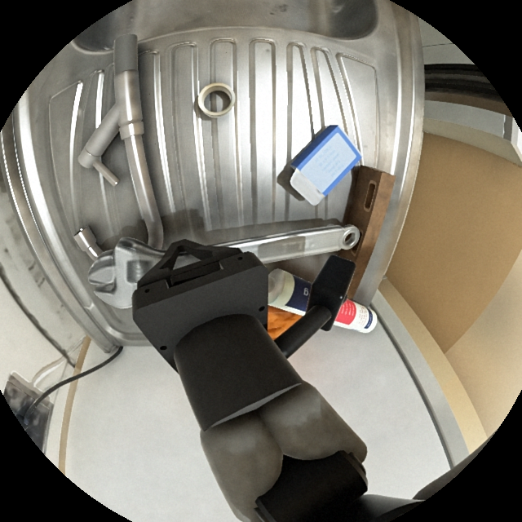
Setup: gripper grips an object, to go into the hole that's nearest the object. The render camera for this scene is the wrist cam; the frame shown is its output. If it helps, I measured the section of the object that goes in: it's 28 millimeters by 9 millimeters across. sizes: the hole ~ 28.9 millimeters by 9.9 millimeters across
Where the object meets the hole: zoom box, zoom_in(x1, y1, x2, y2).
zoom_in(280, 180, 390, 290)
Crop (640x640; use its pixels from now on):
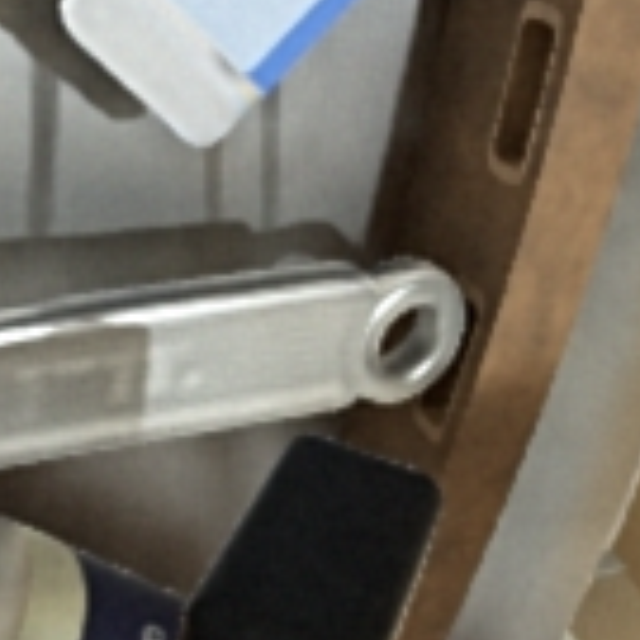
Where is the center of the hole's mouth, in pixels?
[447, 360]
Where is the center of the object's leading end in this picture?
[453, 322]
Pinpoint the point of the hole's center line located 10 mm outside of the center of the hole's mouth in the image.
[409, 360]
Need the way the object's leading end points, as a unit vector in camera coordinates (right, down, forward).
[0.97, -0.17, 0.19]
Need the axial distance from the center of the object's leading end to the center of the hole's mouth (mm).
1.9 mm
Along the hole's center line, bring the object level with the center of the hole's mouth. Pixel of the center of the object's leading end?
[460, 322]
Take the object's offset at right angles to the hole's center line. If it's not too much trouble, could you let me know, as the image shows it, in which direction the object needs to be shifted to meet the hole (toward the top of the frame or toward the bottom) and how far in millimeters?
Toward the bottom of the frame, 7.6 mm
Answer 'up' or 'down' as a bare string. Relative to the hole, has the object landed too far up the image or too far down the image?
up
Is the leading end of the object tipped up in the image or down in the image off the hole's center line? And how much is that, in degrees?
up, 7 deg
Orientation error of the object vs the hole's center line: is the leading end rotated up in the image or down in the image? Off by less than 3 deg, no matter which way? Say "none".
up
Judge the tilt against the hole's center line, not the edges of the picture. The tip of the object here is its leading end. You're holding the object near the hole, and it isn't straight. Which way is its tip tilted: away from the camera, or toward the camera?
away
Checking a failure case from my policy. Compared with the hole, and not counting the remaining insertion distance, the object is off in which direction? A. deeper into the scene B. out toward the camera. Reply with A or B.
B
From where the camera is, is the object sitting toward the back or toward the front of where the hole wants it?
front
